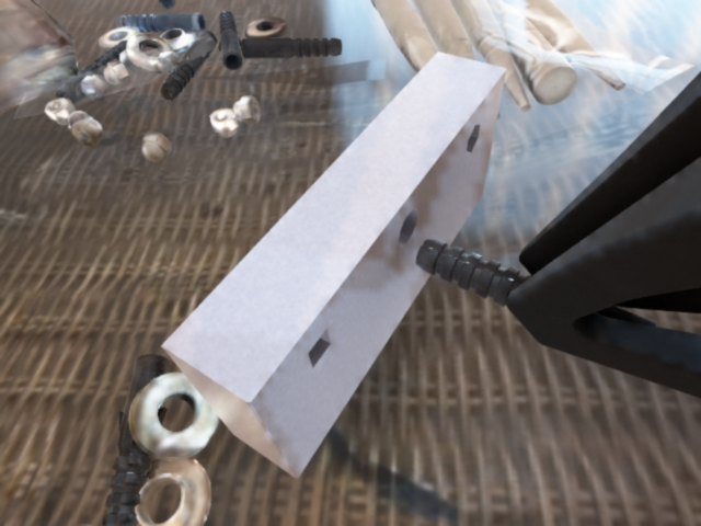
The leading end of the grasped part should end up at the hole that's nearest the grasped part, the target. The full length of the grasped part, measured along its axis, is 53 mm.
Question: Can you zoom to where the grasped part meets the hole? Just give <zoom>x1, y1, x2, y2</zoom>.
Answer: <zoom>340, 150, 520, 330</zoom>
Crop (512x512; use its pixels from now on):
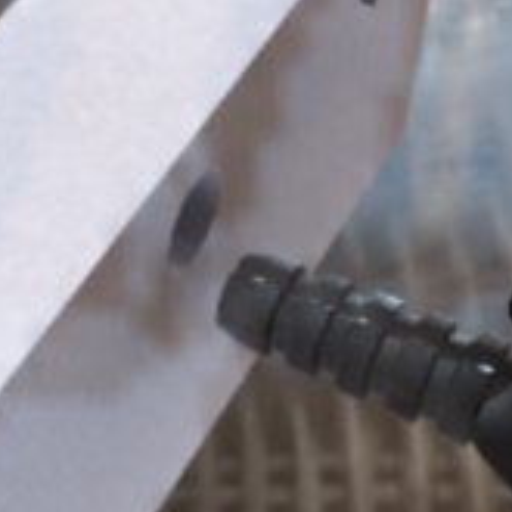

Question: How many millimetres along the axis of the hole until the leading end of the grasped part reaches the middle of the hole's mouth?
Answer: 6 mm

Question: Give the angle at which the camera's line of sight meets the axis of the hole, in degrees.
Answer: 72°

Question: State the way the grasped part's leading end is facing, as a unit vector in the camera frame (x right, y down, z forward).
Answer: [-0.84, -0.38, 0.39]

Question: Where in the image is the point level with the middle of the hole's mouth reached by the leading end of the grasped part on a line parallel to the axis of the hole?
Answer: (176, 266)

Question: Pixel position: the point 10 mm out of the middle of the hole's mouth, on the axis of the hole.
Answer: (296, 261)

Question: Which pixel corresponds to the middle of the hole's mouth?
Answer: (195, 220)

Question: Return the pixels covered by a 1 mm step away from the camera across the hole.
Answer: 3.4

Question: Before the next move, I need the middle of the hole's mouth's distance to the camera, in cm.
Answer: 12.5 cm

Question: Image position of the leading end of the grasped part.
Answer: (231, 289)

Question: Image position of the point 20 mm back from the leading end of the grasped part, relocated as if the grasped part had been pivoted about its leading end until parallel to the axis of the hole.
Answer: (444, 379)

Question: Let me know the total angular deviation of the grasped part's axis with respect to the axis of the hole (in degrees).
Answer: 1°
